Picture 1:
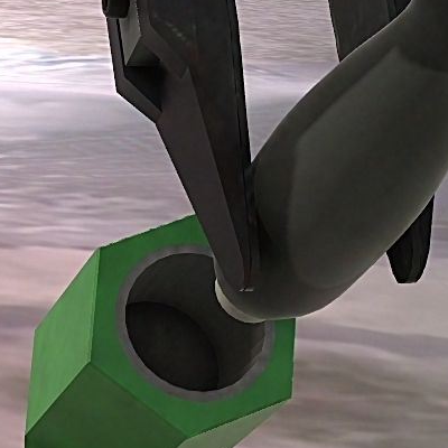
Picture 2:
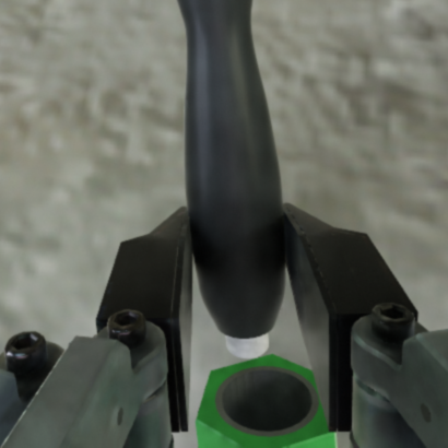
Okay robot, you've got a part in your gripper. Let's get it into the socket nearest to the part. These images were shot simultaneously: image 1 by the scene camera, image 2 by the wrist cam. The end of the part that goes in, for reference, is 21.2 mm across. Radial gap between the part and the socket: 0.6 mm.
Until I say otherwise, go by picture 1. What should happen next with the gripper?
Tilt the part's rear end 3° down in the image, pivoting on its leading end. Shift the part 3 mm left. Then push it straight in.
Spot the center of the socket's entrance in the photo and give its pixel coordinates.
[195, 321]
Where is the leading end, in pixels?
[247, 292]
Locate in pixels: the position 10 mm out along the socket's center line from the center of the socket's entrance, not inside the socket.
[215, 300]
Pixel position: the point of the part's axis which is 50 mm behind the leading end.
[369, 144]
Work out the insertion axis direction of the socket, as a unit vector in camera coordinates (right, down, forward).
[-0.25, 0.30, 0.92]
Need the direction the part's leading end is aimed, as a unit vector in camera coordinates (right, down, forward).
[-0.24, 0.34, 0.91]
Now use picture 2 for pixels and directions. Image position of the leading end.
[247, 346]
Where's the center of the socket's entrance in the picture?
[266, 398]
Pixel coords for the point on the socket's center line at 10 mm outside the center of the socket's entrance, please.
[262, 363]
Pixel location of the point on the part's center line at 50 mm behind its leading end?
[229, 155]
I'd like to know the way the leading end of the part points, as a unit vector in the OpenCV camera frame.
[0.12, 0.96, 0.26]
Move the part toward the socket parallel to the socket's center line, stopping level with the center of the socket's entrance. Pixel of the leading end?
[252, 397]
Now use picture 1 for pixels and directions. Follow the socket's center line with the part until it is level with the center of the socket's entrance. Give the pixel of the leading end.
[216, 323]
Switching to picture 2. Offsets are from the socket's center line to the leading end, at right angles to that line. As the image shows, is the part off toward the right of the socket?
No
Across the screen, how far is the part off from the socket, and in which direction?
3 mm to the left
